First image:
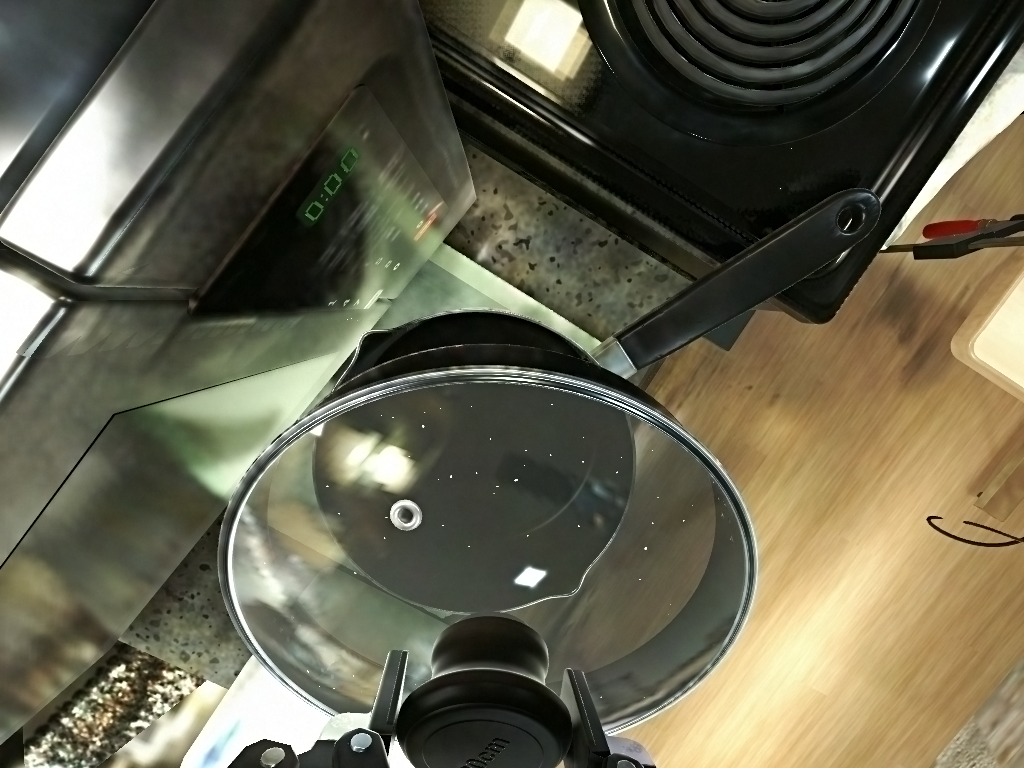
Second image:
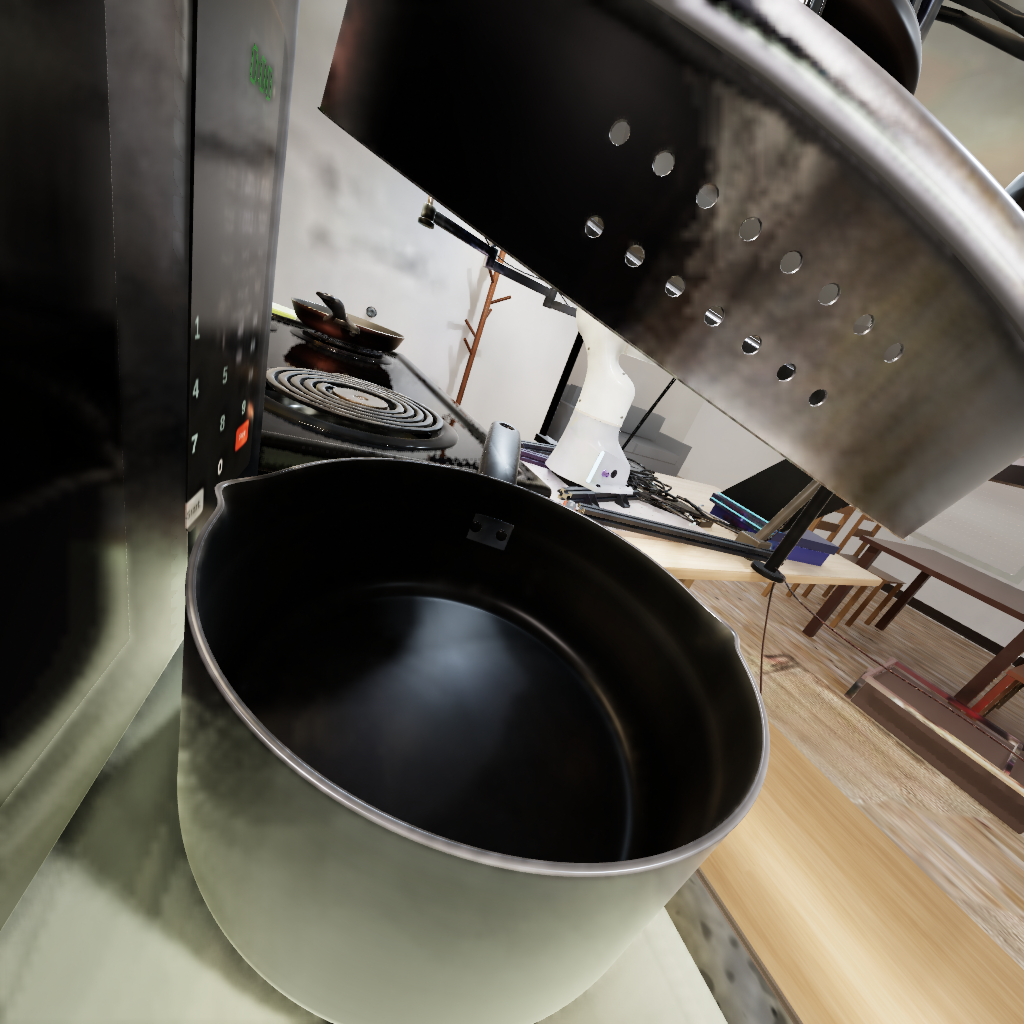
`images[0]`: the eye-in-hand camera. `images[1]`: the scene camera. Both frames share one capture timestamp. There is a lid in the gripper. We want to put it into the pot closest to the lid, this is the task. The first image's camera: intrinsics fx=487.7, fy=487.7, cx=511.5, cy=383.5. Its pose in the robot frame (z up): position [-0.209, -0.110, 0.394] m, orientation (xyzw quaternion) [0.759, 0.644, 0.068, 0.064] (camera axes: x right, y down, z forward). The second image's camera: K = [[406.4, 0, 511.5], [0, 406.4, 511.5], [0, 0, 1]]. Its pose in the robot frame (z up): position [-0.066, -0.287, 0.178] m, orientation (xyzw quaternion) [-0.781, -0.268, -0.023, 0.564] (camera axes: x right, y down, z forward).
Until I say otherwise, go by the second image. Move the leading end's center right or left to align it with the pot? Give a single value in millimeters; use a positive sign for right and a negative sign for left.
-5.4

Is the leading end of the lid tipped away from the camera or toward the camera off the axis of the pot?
away

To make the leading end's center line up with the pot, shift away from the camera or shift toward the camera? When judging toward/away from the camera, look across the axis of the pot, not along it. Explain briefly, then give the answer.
The second image: leading end at (621, 331), pot at (508, 565)
The first image: leading end at (493, 549), pot at (477, 470)
Let g be the gap along the axis, d the offset away from the second image's camera, and s the offset to the right in the second image
s ≈ 5.4 mm
In the second image it looks 89.1 mm out along the axis: 0.88 g + 0.48 d - 0.01 s = 89.1
In the first image it looks 11.9 mm across the axis (right is positive): 0.86 d + 0.5 s = 11.9
Solving: g = 95.5 mm, d = 10.7 mm
Final answer: toward

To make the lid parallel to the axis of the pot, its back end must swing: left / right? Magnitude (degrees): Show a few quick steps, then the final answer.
Leading end at (621, 331)
50 mm back along its center line: (734, 173)
If it were straight, that would be at (693, 161)
The difference has a component of 41.7 px right
At about 3.41 px/mm, that's 41.7 / 3.41 = 12.2 mm
Its back end leans asin(12.2 / 50) = 14° that way, so its leading end points left
Final answer: left, 14 degrees
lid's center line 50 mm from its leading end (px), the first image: (489, 654)
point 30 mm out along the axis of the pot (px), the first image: (474, 489)
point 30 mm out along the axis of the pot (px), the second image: (534, 501)
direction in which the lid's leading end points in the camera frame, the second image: [-0.53, 0.70, 0.47]
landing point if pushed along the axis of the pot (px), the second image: (524, 559)
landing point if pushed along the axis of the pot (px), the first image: (495, 471)
